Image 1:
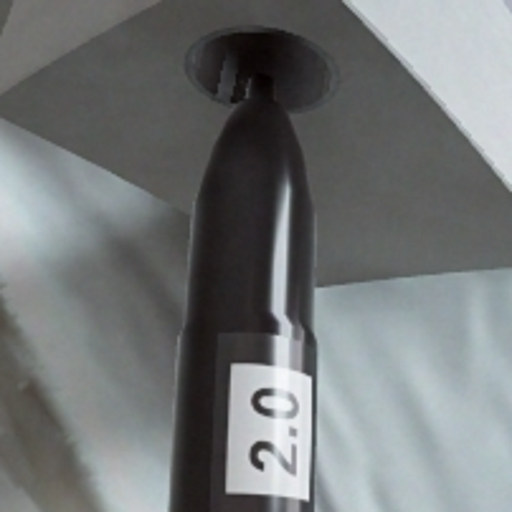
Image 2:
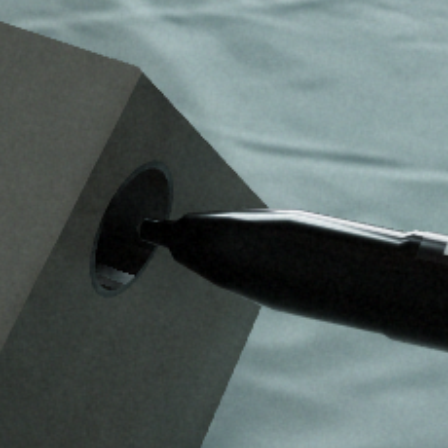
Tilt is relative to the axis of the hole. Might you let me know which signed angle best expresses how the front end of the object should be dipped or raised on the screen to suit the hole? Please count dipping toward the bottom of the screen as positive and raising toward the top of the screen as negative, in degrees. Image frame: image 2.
-7°
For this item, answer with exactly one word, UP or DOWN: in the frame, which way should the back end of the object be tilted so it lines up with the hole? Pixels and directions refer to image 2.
DOWN
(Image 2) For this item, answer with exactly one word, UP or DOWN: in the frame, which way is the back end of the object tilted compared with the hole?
UP
